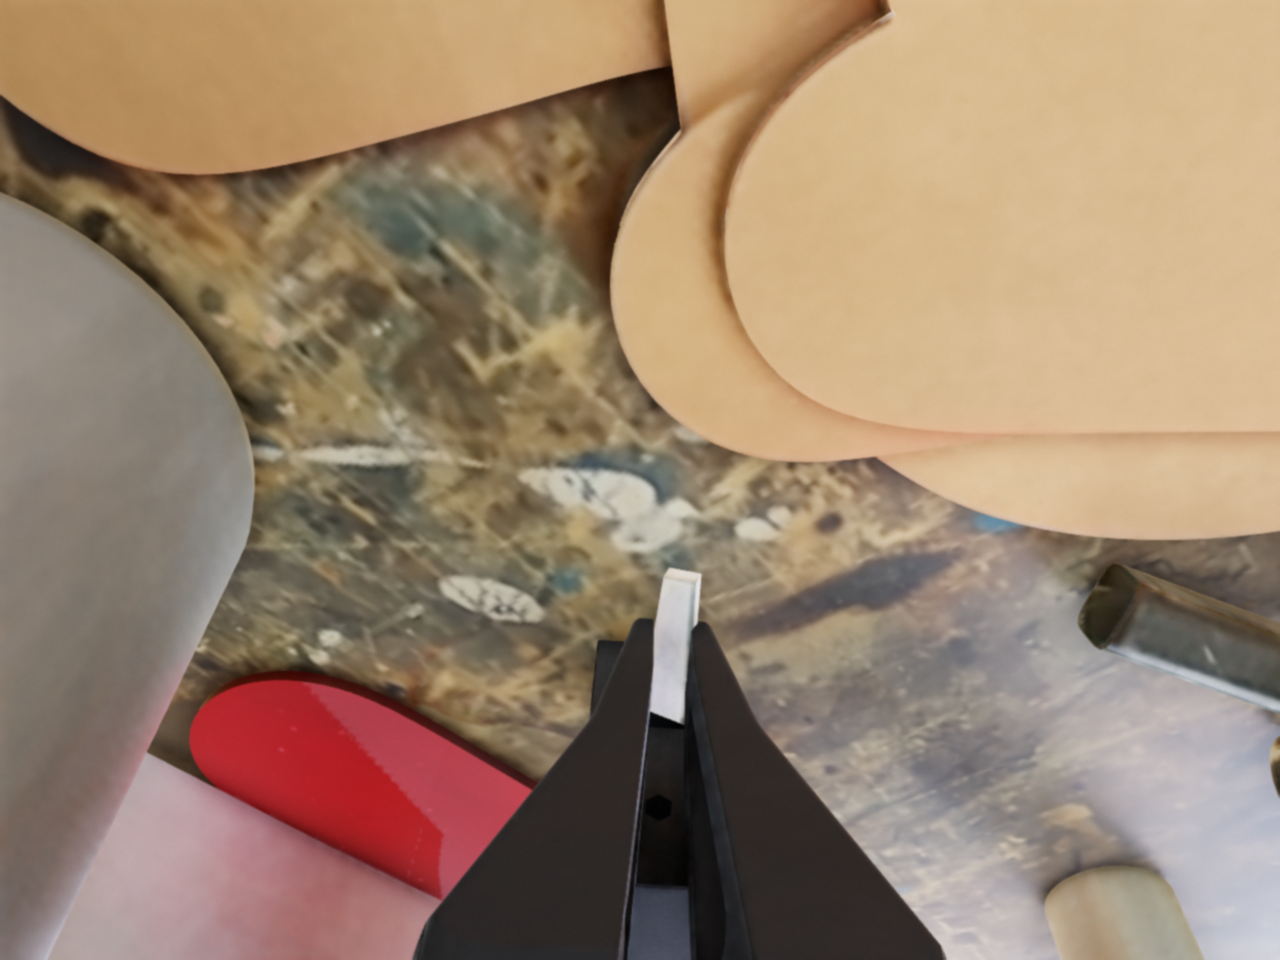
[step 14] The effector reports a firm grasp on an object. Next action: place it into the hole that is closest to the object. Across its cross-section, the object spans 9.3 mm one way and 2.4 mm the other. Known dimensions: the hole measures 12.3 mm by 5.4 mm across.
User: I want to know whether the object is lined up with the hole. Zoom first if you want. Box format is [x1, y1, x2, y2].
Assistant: [530, 540, 780, 790]
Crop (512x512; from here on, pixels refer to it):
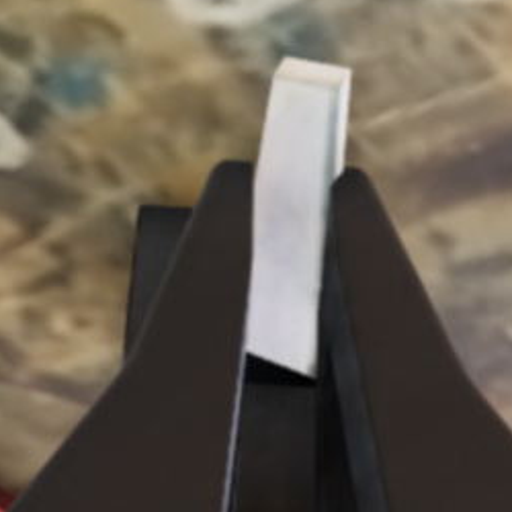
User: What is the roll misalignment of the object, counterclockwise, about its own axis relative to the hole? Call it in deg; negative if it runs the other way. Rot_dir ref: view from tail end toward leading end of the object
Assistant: -22.6
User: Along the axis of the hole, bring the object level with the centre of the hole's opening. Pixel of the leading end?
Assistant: (273, 382)
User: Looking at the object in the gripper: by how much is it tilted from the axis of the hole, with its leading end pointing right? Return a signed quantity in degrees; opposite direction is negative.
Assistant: -1.1
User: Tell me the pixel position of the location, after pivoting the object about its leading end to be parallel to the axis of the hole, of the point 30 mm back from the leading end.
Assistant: (297, 122)
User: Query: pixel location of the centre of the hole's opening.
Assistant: (268, 362)
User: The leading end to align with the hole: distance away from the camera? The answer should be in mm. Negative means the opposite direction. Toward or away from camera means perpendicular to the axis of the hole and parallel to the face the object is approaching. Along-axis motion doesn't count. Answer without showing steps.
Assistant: +2.3
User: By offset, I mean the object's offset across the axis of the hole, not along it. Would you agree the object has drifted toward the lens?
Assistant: Yes
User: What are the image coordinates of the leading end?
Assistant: (276, 352)
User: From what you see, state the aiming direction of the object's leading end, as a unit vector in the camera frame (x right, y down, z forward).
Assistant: [-0.06, 0.78, 0.62]
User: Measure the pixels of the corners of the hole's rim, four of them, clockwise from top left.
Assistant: (206, 336), (332, 343), (332, 388), (204, 380)
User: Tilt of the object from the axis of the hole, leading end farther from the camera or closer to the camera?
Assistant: Farther
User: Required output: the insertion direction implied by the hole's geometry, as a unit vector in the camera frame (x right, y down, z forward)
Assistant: [-0.04, 0.81, 0.59]
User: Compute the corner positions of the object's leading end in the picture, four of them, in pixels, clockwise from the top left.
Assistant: (236, 324), (326, 362), (316, 381), (226, 343)
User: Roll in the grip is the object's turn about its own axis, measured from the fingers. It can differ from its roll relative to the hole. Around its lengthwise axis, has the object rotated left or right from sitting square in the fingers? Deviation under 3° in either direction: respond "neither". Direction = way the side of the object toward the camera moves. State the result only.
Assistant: Left
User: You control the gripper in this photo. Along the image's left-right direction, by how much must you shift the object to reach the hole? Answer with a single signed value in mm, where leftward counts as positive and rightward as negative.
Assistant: +0.6 mm
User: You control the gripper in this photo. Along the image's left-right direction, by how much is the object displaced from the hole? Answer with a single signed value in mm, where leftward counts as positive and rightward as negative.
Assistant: -0.6 mm
